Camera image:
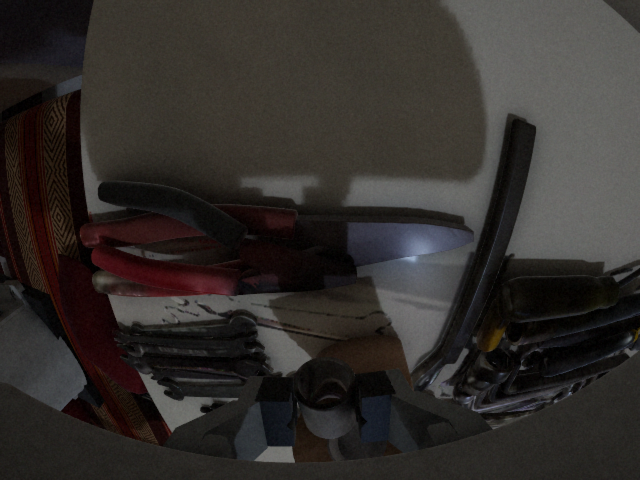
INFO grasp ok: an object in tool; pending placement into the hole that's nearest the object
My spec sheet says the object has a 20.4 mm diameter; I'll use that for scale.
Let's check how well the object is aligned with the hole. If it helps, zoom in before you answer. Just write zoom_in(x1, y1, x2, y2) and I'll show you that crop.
zoom_in(250, 310, 420, 480)
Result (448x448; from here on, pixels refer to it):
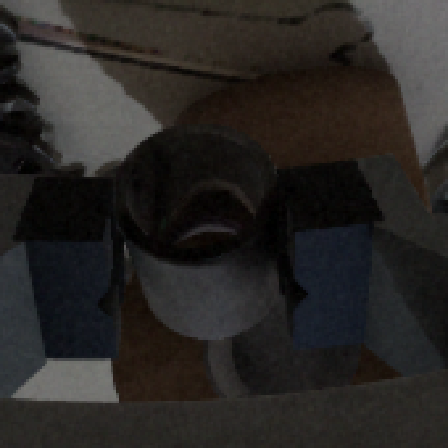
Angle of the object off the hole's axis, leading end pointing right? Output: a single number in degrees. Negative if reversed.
-10
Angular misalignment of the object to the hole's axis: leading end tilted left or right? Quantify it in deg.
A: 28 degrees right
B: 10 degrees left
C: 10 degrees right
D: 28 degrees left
B
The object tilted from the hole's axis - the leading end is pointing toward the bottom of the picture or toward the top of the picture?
Down
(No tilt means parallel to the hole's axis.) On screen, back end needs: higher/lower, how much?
Lower, 22°
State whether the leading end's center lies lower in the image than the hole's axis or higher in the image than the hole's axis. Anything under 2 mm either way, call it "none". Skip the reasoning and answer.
Higher
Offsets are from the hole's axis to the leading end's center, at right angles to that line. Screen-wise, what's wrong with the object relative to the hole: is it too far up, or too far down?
It's too far up on the screen.
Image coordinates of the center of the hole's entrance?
(280, 350)
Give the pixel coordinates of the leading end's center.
(212, 279)
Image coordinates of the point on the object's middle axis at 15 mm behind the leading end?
(203, 232)
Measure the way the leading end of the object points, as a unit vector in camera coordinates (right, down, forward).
[0.11, 0.88, 0.47]
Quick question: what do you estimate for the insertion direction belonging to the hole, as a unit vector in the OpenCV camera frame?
[0.29, 0.61, 0.73]
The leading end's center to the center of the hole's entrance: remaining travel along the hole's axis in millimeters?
Can't tell exactly from nearly end-on: about 12 to 25 mm. A side view would settle it.
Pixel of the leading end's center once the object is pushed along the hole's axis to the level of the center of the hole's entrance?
(236, 283)
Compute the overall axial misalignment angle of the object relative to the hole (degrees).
24
